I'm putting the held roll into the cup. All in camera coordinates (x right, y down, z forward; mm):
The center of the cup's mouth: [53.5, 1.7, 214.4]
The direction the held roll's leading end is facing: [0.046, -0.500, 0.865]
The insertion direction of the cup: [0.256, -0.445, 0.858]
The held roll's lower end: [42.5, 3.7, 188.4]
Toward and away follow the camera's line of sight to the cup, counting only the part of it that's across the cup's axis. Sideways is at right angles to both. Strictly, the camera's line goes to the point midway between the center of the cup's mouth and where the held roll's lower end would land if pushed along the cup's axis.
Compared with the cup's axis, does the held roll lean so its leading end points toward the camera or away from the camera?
toward

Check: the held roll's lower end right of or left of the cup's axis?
left

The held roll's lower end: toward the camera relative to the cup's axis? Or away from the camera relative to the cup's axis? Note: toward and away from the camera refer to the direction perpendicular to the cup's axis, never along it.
toward

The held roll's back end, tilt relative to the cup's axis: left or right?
right
